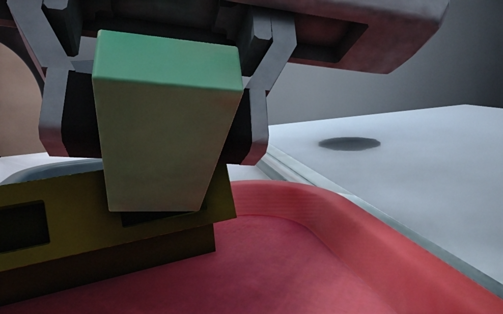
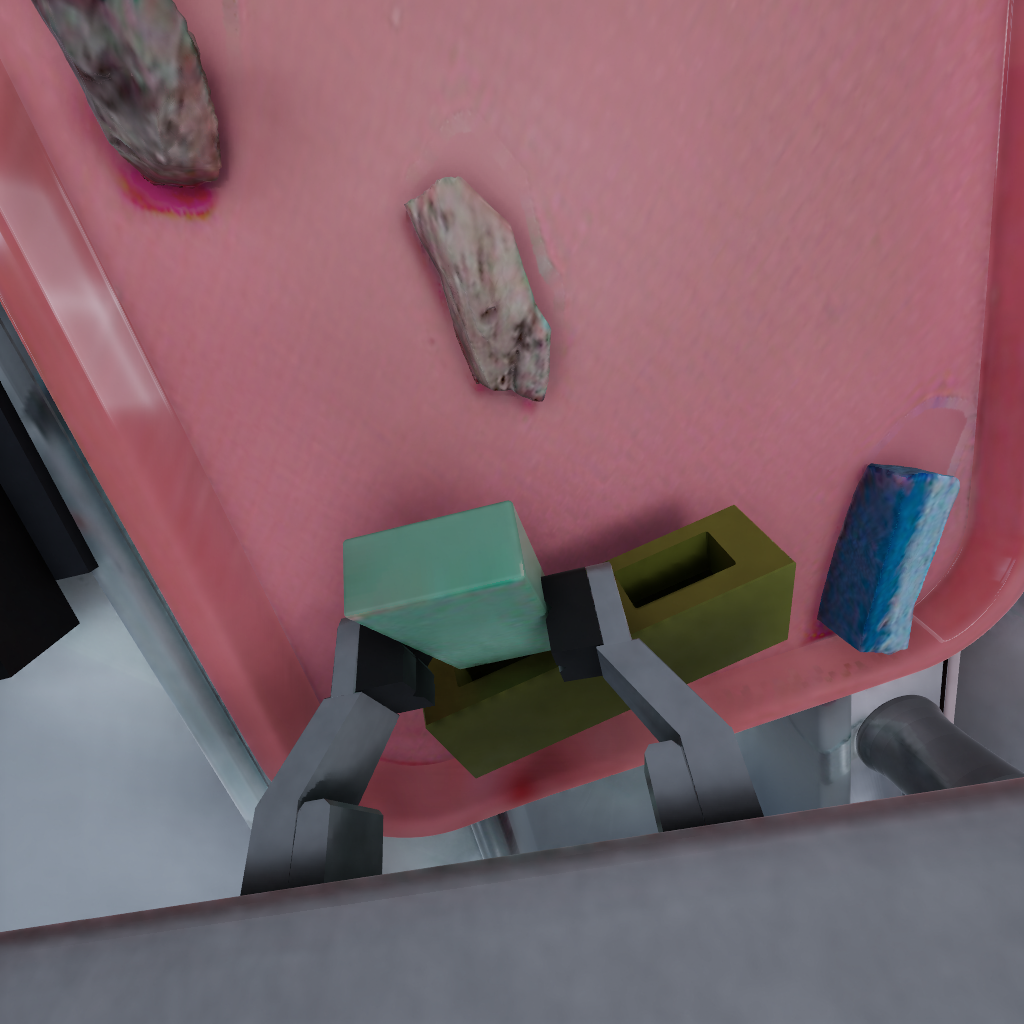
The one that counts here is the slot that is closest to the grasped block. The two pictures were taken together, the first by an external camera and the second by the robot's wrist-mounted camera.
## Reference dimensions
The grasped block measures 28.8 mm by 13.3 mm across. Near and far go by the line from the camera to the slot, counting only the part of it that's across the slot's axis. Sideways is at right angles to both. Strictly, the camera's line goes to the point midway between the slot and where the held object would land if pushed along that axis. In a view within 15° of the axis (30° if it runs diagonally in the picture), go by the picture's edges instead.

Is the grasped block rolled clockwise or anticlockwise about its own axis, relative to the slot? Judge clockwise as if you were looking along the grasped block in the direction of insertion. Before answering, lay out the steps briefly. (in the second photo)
Across its leading end, its midline runs from [455, 644] to [560, 622]
Matched to the slot, that would run from [458, 656] to [557, 611]
So it's rolled about 12° clockwise
Answer: clockwise

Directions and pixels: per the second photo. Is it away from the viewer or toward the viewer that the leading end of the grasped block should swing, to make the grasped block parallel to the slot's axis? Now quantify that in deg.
toward, 22°

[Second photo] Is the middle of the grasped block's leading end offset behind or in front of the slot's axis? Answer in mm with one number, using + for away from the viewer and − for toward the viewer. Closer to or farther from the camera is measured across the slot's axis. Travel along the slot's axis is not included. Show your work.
Leading end at [507, 633], slot at [502, 643]
Gap along the axis ≈ 6.0 mm
Pushed straight in, it lands at [514, 645]
Its miss has a component of 7.7 px toward the viewer
Scale that way ≈ 3.0 px/mm
Offset = 7.7 / 3.0 = 2.6 mm
Answer: -2.6

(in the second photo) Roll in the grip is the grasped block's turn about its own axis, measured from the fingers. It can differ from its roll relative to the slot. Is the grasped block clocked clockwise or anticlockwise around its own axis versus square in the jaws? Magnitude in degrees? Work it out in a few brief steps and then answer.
Across its leading end, its midline runs from [455, 644] to [560, 622]
Square in the fingers, that would run from [455, 644] to [560, 623]
So it's rolled about 1° anticlockwise
Answer: anticlockwise, 1°
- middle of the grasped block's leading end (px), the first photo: [155, 193]
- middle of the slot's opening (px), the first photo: [163, 198]
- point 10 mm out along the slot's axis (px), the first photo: [167, 197]
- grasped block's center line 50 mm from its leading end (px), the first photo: [167, 98]
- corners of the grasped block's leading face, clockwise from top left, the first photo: [111, 175], [197, 177], [199, 211], [108, 212]
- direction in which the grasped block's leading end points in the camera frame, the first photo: [-0.26, 0.51, 0.82]
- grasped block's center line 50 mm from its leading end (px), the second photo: [451, 579]
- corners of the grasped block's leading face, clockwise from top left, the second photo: [453, 620], [555, 598], [566, 647], [458, 670]
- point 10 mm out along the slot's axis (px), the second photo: [490, 623]
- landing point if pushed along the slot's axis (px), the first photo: [154, 194]

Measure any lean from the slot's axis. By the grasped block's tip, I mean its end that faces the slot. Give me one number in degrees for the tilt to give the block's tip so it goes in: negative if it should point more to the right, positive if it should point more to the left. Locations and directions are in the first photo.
+4°
